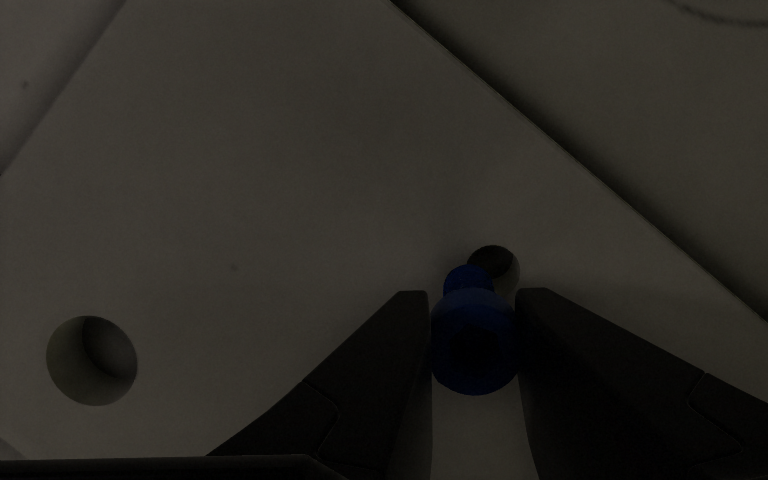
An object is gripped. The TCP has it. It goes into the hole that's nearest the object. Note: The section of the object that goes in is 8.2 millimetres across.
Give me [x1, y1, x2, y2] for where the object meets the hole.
[400, 200, 560, 360]
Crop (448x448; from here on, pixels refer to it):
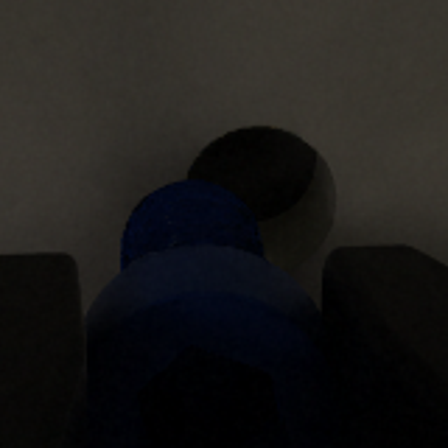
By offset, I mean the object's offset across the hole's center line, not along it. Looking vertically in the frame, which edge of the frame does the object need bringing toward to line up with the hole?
The top edge
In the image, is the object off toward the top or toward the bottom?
Bottom
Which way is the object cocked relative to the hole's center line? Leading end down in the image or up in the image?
up
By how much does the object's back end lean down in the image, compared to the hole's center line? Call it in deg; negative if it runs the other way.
+4
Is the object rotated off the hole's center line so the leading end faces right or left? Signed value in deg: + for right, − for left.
0
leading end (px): (191, 243)
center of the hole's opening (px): (259, 201)
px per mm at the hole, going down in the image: 16.3
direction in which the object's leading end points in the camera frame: [0.08, -0.24, 0.97]
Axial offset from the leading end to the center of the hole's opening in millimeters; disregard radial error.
Hard to tell when looking along the axis: probably 0 to 11 mm. A side view would help.
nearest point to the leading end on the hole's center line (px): (261, 208)
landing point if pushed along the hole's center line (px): (190, 235)
